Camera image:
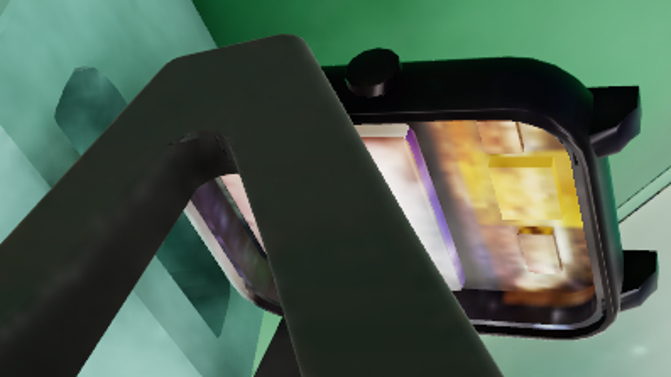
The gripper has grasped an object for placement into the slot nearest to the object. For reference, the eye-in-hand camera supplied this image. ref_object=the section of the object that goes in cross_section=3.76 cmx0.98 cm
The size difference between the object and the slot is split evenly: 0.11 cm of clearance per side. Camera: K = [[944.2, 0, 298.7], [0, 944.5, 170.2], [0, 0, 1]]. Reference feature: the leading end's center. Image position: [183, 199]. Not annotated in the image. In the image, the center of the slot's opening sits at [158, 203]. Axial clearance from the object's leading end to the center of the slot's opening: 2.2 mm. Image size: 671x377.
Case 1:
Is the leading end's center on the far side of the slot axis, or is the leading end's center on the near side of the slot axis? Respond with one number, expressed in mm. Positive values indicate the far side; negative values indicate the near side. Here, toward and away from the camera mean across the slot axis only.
2
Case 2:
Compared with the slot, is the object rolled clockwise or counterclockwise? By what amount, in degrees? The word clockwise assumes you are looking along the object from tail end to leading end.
Counterclockwise, 3.0 degrees
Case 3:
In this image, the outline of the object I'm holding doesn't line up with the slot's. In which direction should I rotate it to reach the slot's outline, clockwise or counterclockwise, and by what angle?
Clockwise, 3.0°.
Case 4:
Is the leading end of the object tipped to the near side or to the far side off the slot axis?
Far side
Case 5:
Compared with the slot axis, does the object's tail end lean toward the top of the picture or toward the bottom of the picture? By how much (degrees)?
Down, 9.3 degrees
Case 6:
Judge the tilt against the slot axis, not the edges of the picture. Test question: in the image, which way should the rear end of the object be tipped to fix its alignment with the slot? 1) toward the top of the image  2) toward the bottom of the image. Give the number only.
1
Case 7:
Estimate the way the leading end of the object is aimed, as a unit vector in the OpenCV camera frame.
[-0.90, 0.00, 0.43]
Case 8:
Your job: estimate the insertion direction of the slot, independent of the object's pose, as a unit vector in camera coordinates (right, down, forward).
[-0.92, 0.17, 0.36]
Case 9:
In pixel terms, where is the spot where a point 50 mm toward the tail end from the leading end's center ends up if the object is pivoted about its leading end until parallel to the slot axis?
[621, 120]
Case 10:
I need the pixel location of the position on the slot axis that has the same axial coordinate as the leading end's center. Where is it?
[174, 200]
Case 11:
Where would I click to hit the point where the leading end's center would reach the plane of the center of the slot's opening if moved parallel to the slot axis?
[167, 202]
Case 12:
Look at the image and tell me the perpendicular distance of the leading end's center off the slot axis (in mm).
2 mm
